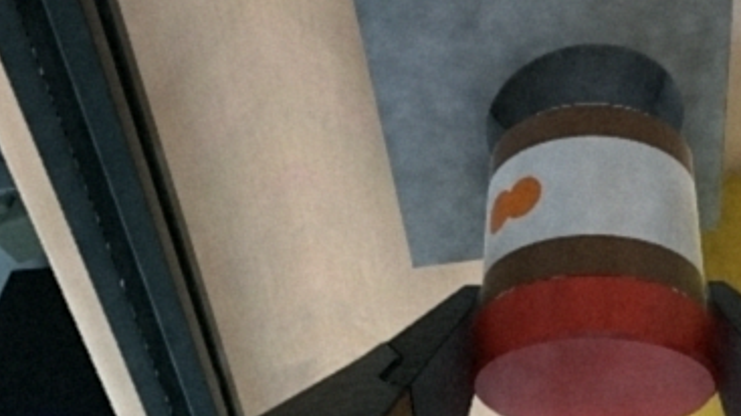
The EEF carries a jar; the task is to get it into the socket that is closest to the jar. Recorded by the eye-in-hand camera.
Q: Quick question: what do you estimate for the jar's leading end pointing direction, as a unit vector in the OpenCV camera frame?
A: [0.02, -0.76, 0.65]
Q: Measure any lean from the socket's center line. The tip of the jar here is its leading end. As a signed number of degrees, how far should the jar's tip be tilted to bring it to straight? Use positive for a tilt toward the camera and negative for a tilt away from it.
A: -11°
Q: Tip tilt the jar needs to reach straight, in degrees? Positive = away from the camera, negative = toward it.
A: +11°
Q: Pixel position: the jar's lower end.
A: (590, 160)
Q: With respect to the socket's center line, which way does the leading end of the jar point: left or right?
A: Right
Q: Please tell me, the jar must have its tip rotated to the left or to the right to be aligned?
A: To the left.
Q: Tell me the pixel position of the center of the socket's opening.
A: (585, 126)
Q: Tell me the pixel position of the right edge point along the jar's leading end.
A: (689, 152)
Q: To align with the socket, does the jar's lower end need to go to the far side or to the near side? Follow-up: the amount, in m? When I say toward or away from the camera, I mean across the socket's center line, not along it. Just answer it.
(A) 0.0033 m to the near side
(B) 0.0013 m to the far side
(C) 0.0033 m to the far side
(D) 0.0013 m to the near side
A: A
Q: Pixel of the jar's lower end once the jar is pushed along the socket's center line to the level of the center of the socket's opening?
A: (585, 137)
